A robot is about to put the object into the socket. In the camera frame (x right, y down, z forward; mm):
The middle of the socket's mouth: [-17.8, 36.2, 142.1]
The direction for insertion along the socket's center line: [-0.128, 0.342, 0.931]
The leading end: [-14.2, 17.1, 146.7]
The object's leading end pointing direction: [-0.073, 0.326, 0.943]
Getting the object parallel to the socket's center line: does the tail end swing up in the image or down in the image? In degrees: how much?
1° up
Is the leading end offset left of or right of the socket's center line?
right
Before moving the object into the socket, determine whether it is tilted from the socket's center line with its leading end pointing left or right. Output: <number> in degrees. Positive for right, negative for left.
3
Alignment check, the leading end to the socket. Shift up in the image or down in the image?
down
